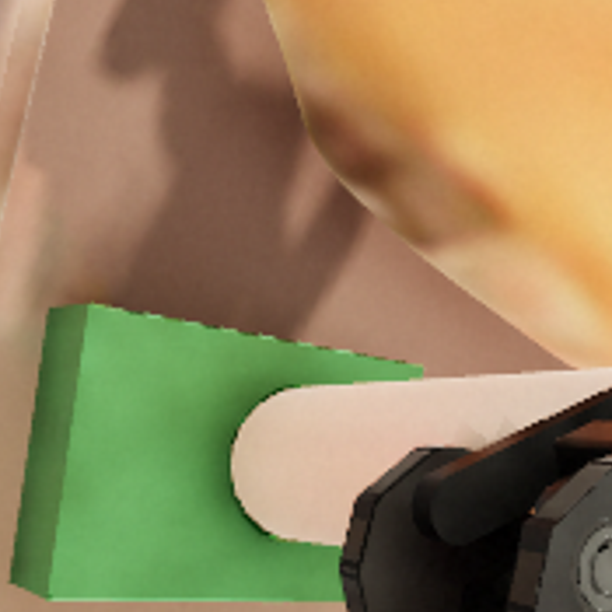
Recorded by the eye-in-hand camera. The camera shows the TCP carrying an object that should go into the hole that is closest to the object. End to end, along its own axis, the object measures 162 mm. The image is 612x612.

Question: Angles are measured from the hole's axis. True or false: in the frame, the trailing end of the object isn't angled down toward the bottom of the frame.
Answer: True

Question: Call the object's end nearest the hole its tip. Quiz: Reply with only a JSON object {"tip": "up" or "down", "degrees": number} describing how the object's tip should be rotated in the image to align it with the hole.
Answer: {"tip": "up", "degrees": 3}

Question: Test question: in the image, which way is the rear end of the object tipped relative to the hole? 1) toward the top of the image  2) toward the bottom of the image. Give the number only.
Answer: 1

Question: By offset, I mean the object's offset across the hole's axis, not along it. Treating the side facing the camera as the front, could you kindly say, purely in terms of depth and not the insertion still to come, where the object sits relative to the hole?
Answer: In front of it

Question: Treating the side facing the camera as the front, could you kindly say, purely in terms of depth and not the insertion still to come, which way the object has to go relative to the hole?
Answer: Toward the back

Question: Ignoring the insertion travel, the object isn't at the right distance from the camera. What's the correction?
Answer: Move it farther from the camera.
